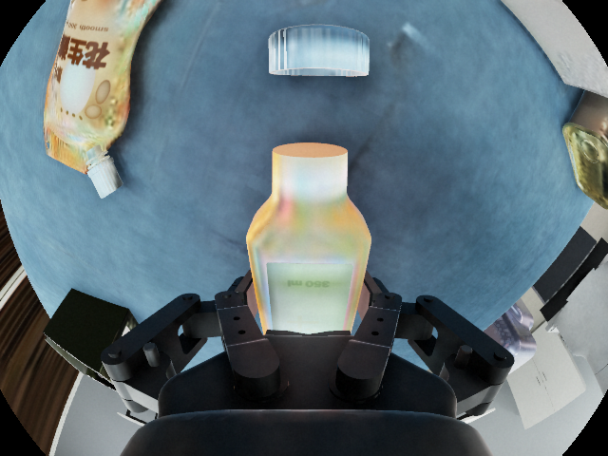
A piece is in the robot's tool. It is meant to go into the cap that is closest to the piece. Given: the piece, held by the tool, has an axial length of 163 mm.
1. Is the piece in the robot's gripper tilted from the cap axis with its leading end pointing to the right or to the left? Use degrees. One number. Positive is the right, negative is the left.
0

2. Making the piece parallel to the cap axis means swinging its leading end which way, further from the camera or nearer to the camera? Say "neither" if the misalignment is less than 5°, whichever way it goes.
neither

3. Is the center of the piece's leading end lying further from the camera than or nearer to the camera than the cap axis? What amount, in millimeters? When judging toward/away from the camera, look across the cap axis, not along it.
Unclear from this view: somewhere between 11.0 mm nearer and 10.0 mm further. A closer look or another angle would help.

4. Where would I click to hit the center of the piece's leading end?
(310, 149)

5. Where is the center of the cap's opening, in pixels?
(319, 72)

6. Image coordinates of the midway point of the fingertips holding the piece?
(308, 285)

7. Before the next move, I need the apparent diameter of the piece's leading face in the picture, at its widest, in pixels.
75 px

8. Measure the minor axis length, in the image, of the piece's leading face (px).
15 px

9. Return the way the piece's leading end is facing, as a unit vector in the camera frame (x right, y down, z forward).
[0.00, -0.86, -0.51]

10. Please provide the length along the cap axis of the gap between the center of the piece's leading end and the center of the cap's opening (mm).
34.0 mm

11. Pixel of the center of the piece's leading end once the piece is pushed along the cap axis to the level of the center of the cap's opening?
(310, 72)

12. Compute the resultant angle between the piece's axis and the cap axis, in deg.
2°
